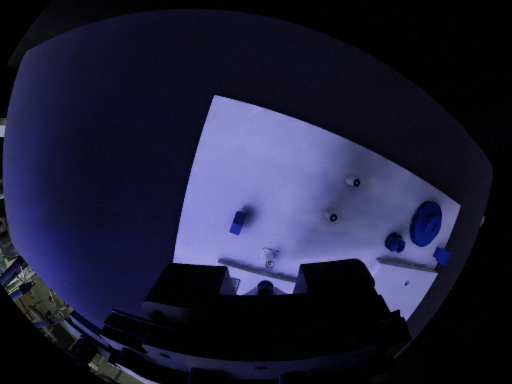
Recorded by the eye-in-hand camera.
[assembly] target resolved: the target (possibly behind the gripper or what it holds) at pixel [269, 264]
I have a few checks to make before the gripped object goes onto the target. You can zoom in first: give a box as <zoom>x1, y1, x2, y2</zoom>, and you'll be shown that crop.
<zoom>210, 220, 310, 320</zoom>
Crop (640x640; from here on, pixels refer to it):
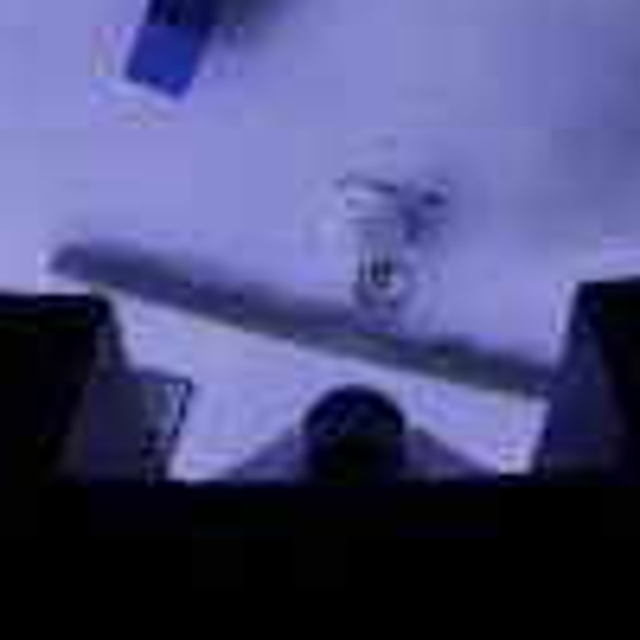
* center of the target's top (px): [381, 285]
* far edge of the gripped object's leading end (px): [357, 472]
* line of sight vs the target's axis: 32.2 deg
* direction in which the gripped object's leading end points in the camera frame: [0.03, -0.02, 1.00]
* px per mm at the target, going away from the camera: 5.4
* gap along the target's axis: 26.2 mm
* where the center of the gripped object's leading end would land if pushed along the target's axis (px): [350, 326]
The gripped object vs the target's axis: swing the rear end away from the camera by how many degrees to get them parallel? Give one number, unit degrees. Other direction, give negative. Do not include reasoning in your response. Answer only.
+9.1
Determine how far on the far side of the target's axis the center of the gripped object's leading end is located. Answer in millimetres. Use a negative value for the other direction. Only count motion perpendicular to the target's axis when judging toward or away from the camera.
+7.4
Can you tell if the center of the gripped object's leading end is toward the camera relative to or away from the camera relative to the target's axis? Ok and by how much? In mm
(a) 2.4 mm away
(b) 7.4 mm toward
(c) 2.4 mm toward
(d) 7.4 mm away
d
